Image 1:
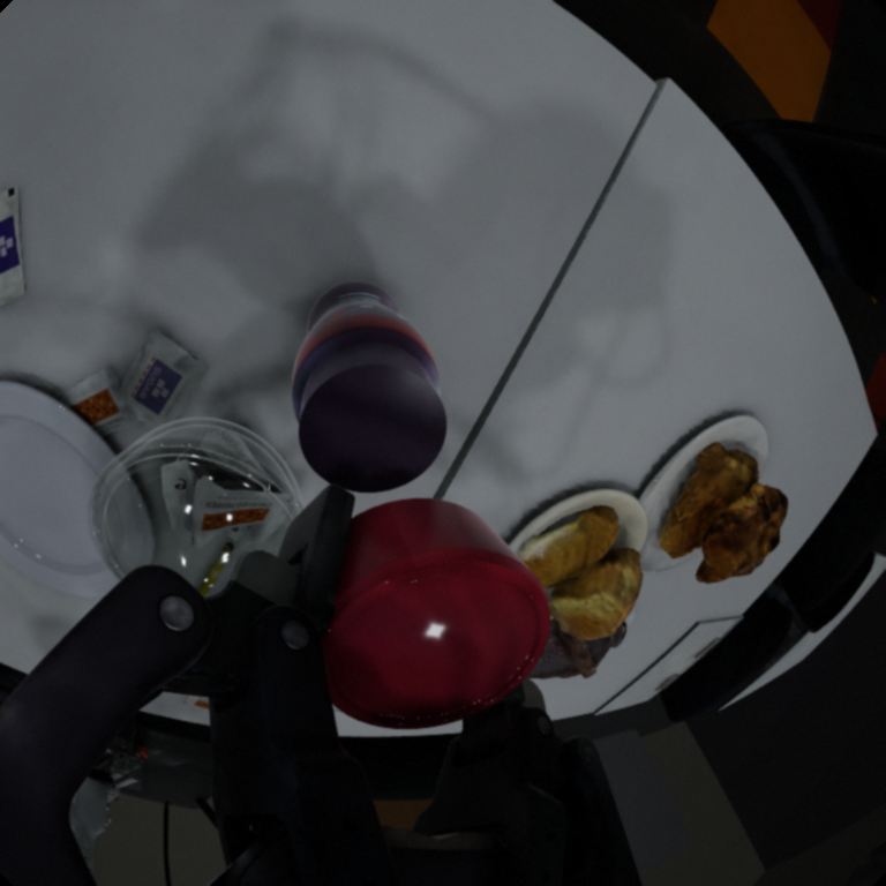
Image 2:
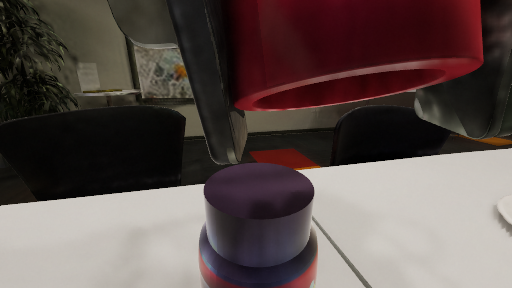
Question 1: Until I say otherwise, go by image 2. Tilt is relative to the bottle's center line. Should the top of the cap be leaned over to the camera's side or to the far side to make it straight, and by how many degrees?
To the camera's side, 13 degrees.
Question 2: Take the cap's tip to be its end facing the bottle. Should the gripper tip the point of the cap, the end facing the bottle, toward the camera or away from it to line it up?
Away from it
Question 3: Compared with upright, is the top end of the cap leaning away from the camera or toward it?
away
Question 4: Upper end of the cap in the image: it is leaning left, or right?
left
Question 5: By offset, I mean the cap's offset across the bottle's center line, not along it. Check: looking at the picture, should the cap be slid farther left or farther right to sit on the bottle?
Farther left
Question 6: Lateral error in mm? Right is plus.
21 mm
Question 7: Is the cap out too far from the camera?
No
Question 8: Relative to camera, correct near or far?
Far
